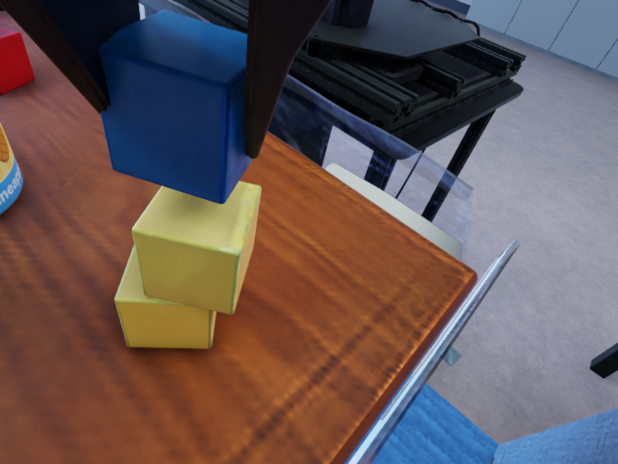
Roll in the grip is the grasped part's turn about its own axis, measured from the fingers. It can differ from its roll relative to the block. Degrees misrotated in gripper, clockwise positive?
+12.1°
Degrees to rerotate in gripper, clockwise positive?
-12.1°
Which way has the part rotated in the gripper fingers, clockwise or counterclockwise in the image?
Clockwise
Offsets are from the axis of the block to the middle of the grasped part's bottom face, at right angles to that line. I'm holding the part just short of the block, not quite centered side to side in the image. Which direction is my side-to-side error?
Leftward.
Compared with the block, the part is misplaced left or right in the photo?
Left
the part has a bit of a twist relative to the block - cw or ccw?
cw
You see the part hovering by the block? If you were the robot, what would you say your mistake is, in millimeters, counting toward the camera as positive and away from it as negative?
-3 mm
